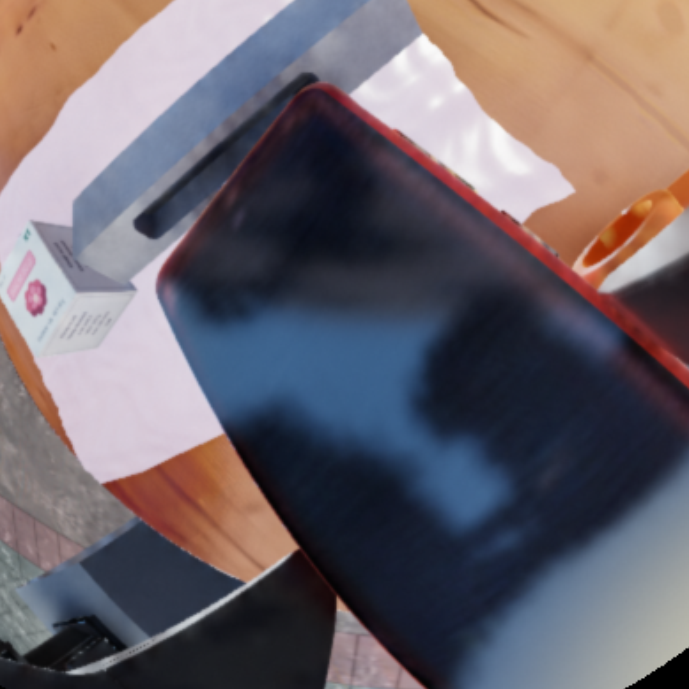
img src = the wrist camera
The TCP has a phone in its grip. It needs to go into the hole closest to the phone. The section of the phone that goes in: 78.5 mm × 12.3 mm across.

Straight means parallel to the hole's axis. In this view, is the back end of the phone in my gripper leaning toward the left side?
No

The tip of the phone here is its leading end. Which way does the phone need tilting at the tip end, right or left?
Right

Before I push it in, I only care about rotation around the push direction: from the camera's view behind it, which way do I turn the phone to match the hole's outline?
Clockwise

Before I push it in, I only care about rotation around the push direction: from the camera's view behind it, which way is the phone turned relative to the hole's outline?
Counterclockwise

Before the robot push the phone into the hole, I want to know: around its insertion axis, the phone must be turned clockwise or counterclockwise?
Clockwise

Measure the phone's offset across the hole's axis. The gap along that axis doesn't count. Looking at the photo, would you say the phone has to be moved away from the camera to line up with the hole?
Yes

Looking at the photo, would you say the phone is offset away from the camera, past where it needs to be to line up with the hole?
No

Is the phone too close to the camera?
Yes.

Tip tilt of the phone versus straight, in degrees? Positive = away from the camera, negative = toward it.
-3°

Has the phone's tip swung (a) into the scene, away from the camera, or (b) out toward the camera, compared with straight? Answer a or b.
b

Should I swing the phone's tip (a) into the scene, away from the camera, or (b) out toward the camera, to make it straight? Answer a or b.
a
